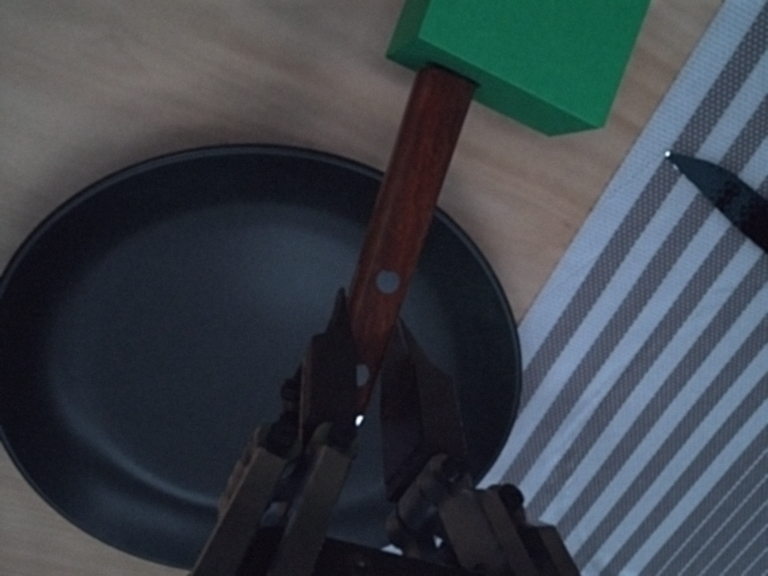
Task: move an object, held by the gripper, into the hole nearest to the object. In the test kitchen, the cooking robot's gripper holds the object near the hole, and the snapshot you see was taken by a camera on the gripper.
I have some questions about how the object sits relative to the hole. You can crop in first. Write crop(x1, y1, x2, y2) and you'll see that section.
crop(280, 0, 550, 270)
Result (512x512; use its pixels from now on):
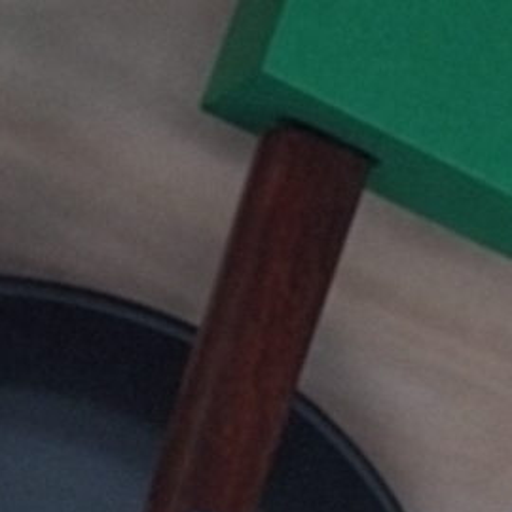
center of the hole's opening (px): (322, 143)
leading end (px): (314, 146)
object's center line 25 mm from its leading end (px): (264, 300)
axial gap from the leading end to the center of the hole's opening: 1.3 mm
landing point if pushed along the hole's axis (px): (317, 137)
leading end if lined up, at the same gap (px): (319, 151)
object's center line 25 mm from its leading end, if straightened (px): (256, 301)
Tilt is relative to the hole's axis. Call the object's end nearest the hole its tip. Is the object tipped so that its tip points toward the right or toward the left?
Its tip points toward the left.
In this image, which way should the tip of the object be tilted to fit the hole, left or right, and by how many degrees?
Right, 2 degrees
